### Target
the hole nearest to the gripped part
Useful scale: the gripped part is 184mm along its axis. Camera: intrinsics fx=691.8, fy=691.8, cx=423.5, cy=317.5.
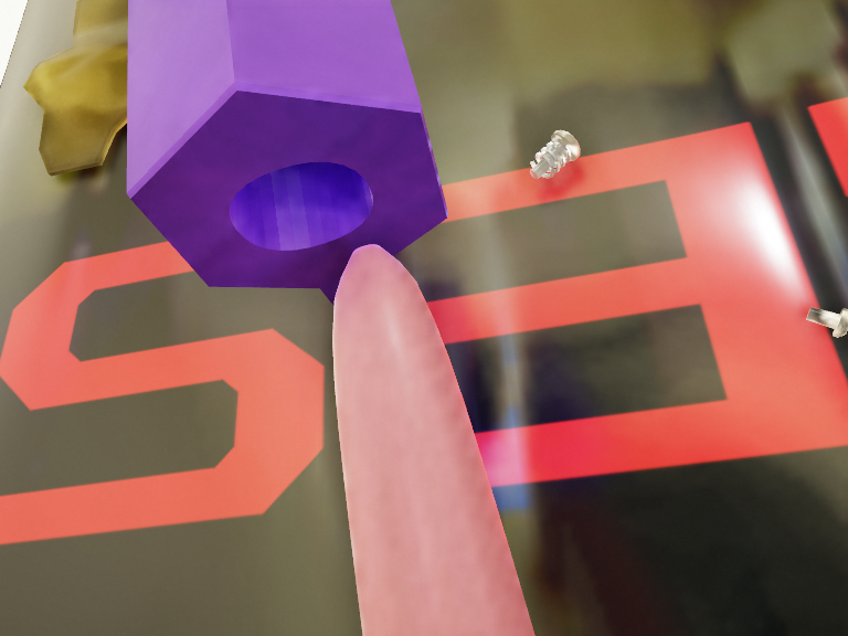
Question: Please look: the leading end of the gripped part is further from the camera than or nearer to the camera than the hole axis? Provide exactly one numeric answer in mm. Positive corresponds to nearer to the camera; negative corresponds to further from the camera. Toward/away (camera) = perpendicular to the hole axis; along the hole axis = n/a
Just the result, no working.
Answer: -0.4
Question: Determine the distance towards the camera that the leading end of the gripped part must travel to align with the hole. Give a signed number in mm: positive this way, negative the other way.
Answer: 0.4
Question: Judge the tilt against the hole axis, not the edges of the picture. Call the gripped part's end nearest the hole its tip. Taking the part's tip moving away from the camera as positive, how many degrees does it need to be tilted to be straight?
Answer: 5.6°
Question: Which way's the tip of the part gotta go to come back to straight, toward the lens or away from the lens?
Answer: Away
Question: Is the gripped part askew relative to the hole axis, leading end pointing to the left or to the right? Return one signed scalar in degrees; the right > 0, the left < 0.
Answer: -0.5
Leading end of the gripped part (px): [367, 252]
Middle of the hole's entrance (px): [302, 209]
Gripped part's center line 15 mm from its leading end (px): [402, 418]
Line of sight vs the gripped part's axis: 59.6°
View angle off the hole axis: 49.7°
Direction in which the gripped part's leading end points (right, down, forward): [-0.21, -0.89, 0.41]
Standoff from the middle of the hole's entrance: 5.5 mm
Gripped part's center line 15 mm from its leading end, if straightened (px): [400, 412]
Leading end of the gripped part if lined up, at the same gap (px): [310, 259]
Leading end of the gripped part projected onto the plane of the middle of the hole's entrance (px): [357, 203]
